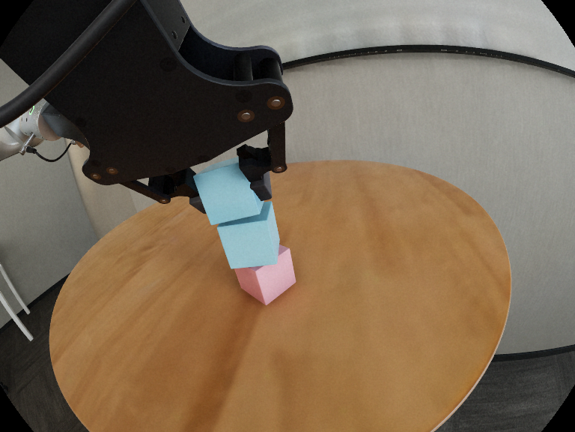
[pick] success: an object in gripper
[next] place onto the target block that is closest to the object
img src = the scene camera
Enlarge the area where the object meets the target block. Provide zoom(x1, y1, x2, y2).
zoom(190, 130, 300, 240)
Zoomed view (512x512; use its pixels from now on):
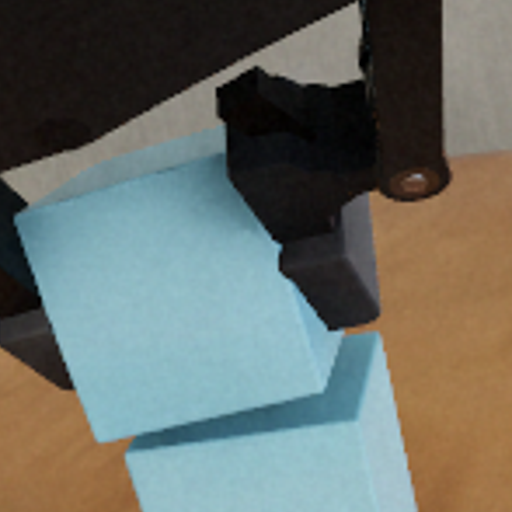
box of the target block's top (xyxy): [120, 328, 380, 453]
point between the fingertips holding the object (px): (201, 281)
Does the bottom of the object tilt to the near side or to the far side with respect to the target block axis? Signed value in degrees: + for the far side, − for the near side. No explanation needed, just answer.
-1
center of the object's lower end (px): (232, 372)
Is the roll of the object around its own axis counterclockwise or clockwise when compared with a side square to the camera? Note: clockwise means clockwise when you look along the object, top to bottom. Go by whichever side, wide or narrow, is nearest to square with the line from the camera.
clockwise
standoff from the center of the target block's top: 2.6 mm
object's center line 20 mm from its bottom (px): (184, 230)
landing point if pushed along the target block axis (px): (237, 390)
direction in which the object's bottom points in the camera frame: [0.24, 0.89, 0.39]
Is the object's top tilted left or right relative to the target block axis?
left
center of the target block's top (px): (259, 386)
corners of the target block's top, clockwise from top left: (180, 360), (380, 328), (359, 419), (120, 453)
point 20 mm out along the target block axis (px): (223, 242)
